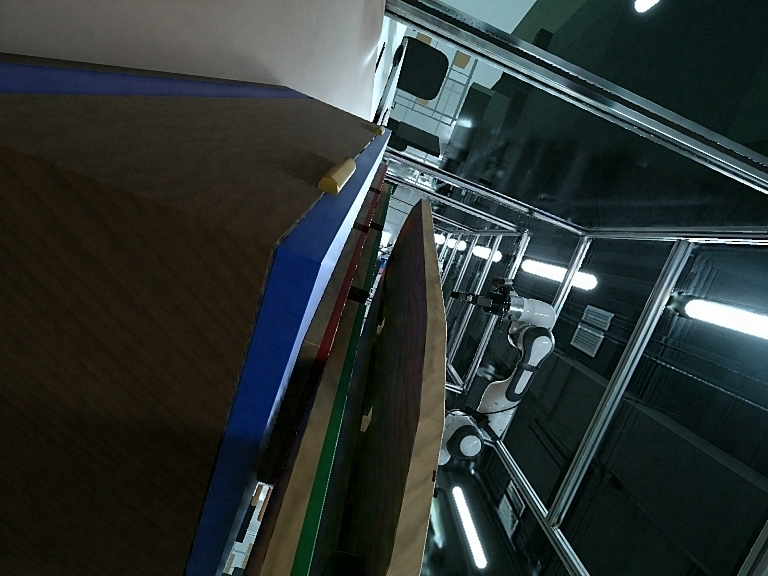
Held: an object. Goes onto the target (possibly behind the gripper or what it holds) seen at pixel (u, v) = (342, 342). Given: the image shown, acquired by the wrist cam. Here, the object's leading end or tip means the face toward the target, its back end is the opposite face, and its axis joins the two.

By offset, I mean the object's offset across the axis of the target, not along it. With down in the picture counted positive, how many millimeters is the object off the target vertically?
1.3 mm
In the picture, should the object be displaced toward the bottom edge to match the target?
No
